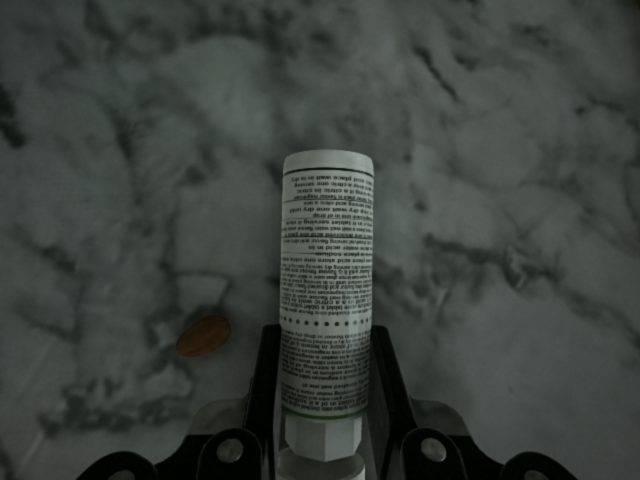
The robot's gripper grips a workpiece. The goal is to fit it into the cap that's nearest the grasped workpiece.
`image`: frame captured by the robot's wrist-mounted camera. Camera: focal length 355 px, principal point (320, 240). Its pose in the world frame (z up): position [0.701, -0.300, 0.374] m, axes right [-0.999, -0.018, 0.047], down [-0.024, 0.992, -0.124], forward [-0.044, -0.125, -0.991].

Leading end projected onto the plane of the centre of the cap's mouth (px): (322, 460)
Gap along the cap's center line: 6.0 mm
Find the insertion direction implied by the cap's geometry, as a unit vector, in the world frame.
[0.00, 1.00, 0.04]
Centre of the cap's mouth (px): (317, 461)
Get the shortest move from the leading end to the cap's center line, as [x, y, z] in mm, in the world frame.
[1.5, 0.0, 0.3]
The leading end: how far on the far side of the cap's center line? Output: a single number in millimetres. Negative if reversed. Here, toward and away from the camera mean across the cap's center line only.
0.3
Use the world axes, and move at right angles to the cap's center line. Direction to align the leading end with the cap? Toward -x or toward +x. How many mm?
+x, 1.5 mm
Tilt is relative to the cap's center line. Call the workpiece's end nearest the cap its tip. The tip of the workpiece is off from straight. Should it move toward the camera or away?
toward
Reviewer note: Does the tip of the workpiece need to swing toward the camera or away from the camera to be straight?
The tip needs to swing 7° toward the camera.
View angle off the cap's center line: 67°
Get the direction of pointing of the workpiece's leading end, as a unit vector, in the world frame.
[0.00, 1.00, -0.09]
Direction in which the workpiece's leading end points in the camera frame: [-0.02, 1.00, -0.03]
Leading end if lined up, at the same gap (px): (318, 440)
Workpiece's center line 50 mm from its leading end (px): (326, 279)
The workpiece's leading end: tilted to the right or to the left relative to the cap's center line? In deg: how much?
0°
